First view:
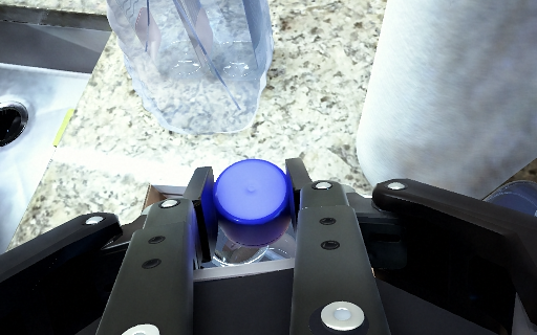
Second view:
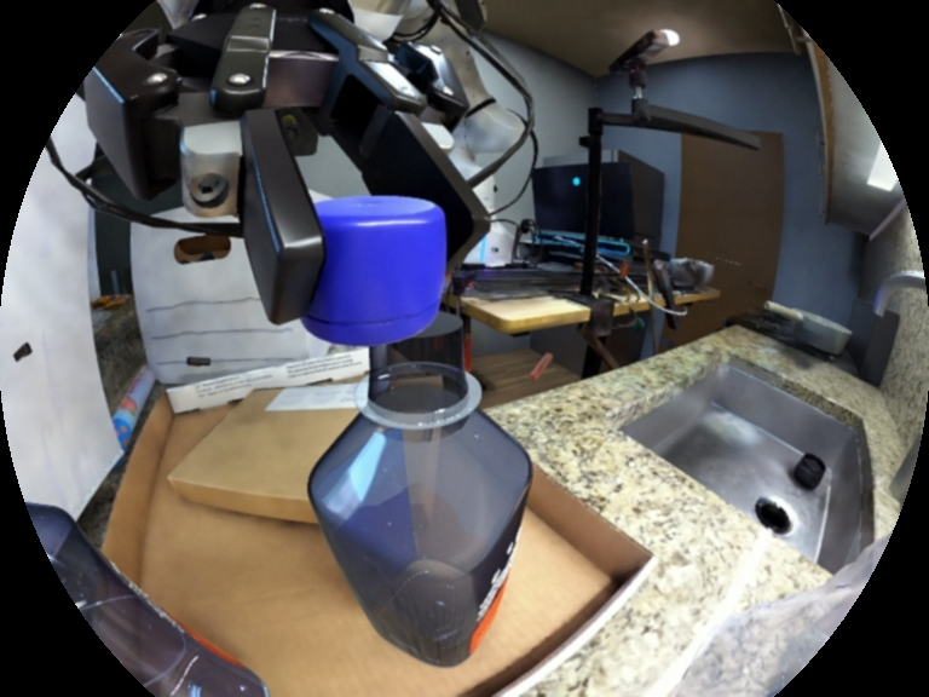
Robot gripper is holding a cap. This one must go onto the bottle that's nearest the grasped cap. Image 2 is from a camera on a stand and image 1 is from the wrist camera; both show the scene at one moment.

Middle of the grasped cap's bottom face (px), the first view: [255, 215]
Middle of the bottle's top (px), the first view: [227, 224]
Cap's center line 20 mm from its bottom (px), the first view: [251, 190]
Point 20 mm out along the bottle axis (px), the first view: [215, 211]
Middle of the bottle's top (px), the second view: [415, 321]
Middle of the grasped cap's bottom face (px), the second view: [369, 309]
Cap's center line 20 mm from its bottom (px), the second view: [366, 213]
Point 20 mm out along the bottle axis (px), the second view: [415, 236]
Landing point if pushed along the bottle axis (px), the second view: [370, 333]
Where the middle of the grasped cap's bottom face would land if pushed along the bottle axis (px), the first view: [257, 219]

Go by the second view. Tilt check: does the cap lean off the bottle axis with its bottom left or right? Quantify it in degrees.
Left, 1.1°

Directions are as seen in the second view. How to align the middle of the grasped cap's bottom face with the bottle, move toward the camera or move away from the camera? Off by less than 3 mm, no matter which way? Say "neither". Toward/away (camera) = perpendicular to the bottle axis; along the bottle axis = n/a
Away

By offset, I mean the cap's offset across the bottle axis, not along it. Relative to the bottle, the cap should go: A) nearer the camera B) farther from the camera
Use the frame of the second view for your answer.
B

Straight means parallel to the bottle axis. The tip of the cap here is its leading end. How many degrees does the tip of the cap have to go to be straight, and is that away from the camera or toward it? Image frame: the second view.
12.1°, toward the camera

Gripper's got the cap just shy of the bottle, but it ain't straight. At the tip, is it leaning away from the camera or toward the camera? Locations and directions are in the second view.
Away
